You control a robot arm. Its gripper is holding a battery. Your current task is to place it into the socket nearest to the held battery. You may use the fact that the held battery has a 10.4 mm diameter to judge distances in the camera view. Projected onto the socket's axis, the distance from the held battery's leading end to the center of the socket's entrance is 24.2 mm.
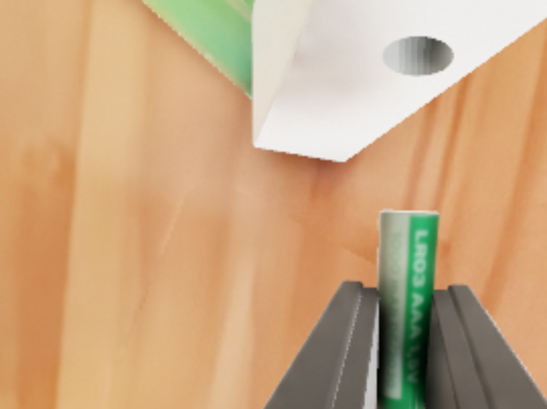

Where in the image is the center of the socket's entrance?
[417, 58]

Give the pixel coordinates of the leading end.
[409, 211]

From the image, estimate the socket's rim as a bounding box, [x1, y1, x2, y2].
[382, 36, 453, 76]

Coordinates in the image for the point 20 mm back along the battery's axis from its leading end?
[403, 323]

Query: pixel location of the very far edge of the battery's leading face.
[409, 210]

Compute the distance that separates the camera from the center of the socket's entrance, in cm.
7.5 cm

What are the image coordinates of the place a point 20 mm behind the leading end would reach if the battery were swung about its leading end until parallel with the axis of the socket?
[402, 327]

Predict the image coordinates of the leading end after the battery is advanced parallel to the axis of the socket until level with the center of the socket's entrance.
[417, 56]

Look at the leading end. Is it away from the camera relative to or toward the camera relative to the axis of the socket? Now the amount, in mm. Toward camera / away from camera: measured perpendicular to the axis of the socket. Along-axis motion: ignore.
0 mm

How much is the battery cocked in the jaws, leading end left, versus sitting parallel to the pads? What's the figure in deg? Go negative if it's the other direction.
0

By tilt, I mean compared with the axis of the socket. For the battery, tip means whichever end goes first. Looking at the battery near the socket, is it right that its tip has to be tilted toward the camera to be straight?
No

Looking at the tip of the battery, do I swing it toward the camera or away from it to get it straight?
Away
